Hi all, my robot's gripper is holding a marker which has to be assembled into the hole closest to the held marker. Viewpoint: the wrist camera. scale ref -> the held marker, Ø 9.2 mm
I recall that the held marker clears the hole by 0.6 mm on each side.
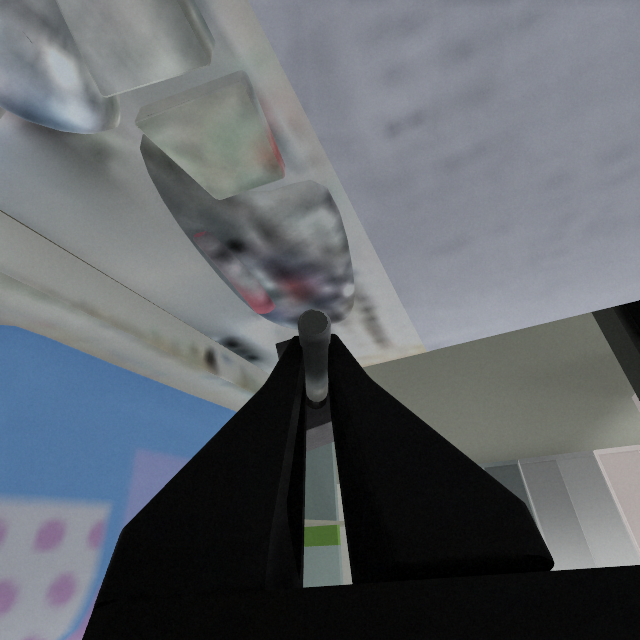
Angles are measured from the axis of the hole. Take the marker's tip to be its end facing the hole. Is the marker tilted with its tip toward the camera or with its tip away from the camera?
It's tilted 4.1° with its tip away from the camera.

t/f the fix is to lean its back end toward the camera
false

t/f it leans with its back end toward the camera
true

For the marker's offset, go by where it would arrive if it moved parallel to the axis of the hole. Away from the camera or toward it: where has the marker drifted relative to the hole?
Toward it
